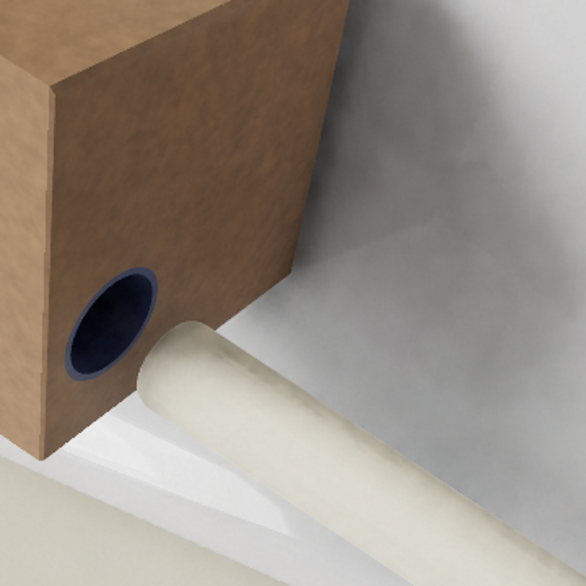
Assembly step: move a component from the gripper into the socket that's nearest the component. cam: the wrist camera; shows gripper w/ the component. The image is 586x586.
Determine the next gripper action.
Tilt the component's rear end 5 degrees closer to the camera, pivoting on its leading end. Move the component 5.2 mm closer to the camera. Then guide it straight in.
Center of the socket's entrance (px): [112, 324]
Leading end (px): [161, 355]
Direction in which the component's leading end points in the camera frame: [-0.84, -0.55, 0.04]
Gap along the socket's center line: 6.0 mm
